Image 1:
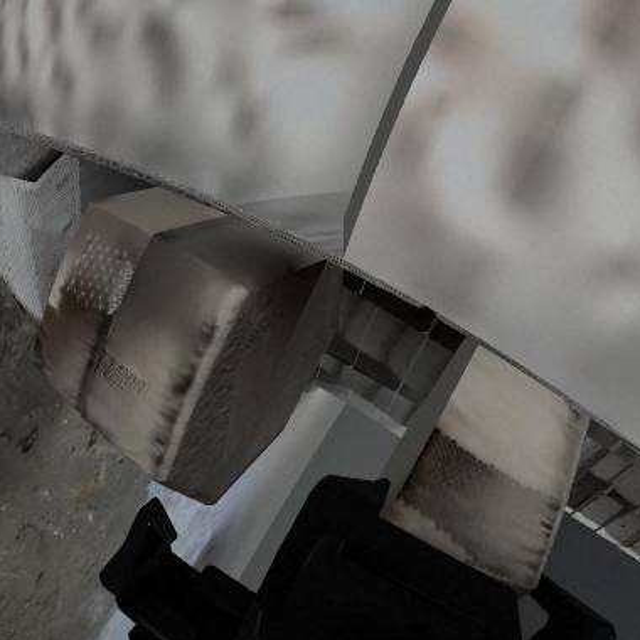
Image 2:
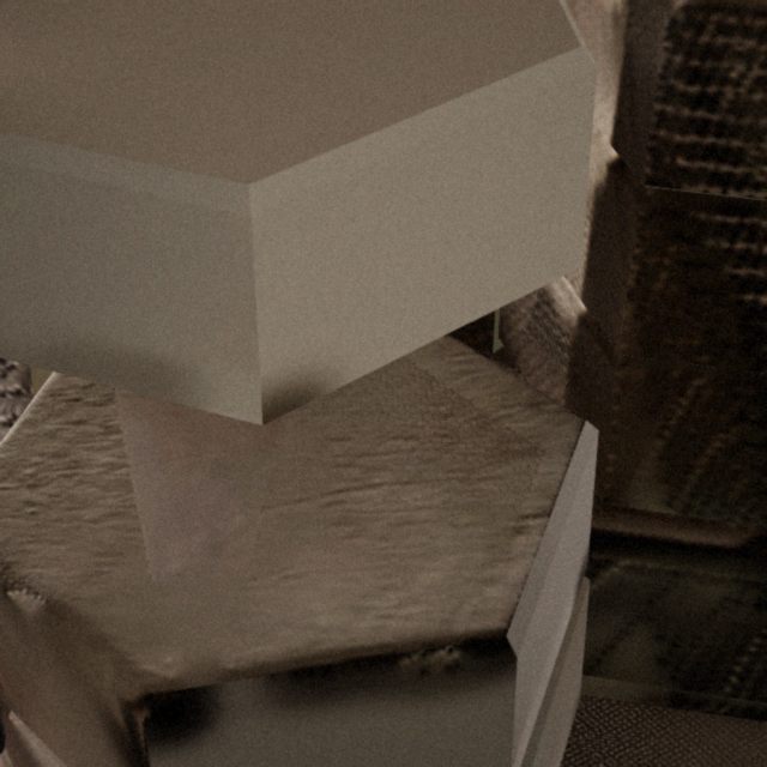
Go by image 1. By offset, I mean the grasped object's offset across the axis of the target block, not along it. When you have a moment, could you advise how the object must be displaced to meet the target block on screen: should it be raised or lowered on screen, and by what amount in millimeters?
Lowered, 1.5 mm
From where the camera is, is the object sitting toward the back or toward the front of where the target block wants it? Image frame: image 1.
front
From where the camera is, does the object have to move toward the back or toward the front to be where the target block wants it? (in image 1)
back
